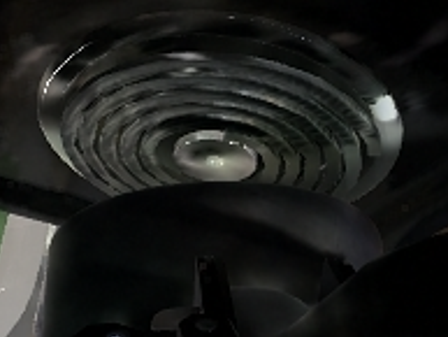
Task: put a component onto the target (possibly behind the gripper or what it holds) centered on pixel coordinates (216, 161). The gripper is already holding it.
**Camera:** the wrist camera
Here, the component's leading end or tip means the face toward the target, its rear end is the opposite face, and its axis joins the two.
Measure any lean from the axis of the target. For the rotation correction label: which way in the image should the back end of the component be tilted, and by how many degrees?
Left, 8°
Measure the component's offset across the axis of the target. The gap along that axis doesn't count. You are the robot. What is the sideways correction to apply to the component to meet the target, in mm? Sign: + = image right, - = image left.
-4.6 mm
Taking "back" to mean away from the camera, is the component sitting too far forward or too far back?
too far back
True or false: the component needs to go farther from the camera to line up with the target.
False
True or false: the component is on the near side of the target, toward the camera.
False
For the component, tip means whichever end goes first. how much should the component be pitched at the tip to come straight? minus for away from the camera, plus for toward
-4°
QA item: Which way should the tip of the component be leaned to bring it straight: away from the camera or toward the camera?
The tip should be leaned 4° away from the camera.
